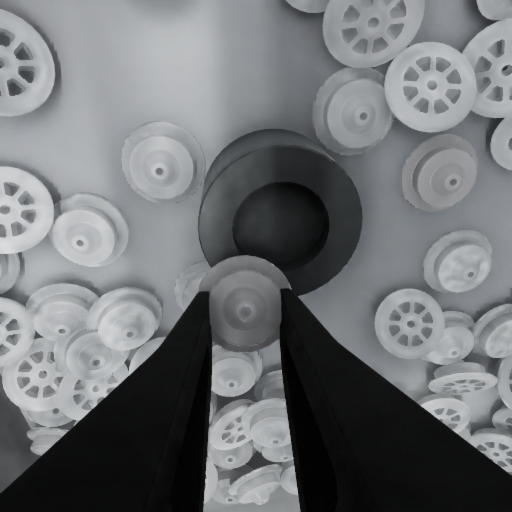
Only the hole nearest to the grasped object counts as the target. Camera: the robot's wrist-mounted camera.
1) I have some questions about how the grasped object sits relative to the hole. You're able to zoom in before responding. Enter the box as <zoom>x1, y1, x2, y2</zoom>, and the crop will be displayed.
<zoom>40, 150, 350, 460</zoom>
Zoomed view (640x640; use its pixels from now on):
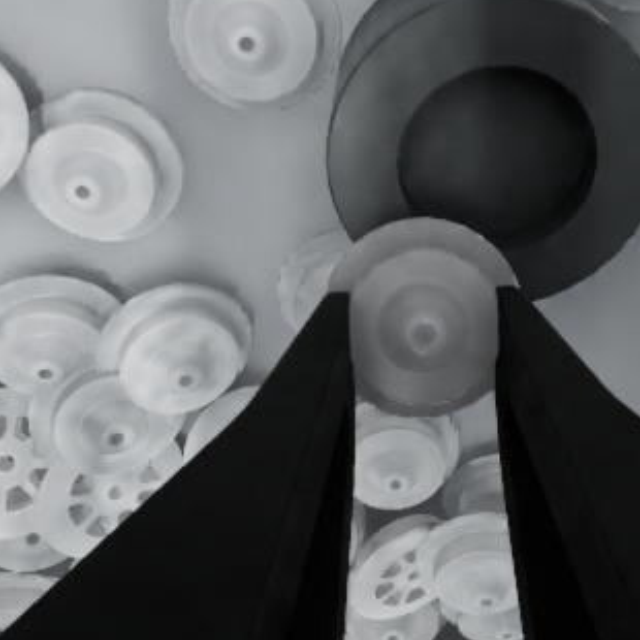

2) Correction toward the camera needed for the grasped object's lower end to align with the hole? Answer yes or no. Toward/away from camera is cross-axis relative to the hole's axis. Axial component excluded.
yes

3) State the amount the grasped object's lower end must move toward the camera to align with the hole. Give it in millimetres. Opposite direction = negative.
15.6

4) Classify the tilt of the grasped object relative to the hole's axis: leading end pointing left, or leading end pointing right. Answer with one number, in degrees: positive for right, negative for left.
-3

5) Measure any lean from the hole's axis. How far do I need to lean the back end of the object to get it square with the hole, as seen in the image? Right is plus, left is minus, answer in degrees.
-3°

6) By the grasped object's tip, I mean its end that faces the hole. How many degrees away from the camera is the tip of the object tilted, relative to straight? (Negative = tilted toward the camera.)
22°

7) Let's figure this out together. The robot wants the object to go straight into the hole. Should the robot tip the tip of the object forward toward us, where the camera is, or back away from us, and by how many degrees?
Forward toward us, 22 degrees.

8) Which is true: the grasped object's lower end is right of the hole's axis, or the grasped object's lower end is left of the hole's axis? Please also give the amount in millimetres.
left, 14.6 mm
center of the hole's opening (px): [498, 163]
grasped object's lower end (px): [422, 317]
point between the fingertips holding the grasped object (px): [423, 321]
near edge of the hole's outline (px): [483, 67]
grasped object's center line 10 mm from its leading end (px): [424, 331]
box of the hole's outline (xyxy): [397, 65, 597, 252]
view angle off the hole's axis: 24°
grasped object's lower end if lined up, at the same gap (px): [509, 200]
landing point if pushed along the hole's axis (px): [419, 272]
